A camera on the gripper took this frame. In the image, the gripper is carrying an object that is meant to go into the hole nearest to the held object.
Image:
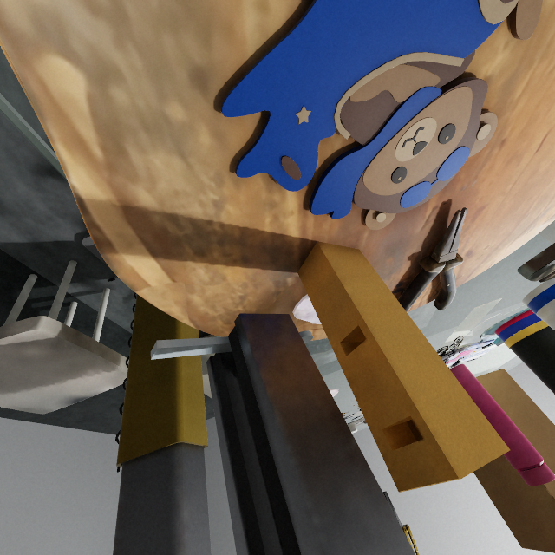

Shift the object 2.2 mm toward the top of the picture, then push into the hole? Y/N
No. That move goes the wrong way. Tilt the object's tail end 9° further from the camera, pivoting on its leading end. Roll it 6° anticlockwise, as seen from its tail end. Move the object 2.2 mm toward the bottom of the picture. Then push it straight in.
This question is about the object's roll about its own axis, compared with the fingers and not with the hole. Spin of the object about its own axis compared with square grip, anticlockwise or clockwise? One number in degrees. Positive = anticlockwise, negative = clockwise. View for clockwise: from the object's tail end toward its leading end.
-6
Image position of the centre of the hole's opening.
(352, 341)
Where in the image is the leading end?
(309, 338)
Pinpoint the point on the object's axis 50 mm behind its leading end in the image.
(205, 346)
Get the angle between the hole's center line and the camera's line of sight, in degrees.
45°
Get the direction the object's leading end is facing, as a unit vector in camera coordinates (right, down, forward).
[0.79, 0.10, 0.60]
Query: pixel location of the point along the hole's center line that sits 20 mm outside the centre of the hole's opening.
(321, 342)
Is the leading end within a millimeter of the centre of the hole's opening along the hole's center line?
no
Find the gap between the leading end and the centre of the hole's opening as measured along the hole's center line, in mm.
26.5 mm
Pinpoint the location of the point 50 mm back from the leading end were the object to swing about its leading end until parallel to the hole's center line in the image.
(199, 342)
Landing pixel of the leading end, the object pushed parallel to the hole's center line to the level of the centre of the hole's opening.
(350, 336)
